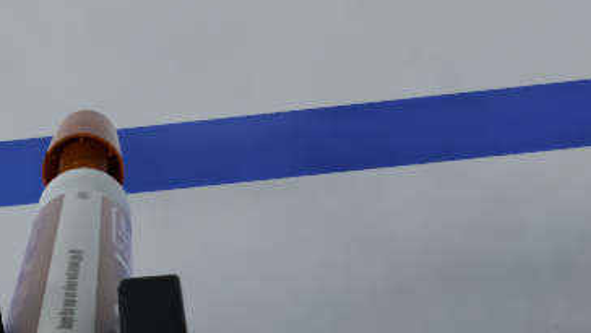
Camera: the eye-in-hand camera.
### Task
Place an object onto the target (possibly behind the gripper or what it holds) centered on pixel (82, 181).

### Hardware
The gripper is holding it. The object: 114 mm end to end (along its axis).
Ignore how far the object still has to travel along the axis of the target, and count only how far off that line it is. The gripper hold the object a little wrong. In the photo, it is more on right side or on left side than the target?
Right side

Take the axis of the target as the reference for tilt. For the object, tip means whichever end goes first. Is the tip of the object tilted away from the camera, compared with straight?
Yes

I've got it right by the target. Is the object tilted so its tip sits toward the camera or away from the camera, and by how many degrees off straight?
Tip away from the camera, 8°

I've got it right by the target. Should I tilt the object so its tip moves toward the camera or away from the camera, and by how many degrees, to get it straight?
Tip toward the camera, 8°

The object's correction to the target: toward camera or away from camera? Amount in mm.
Away from camera, 3.8 mm.

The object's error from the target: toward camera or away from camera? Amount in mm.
Toward camera, 3.8 mm.
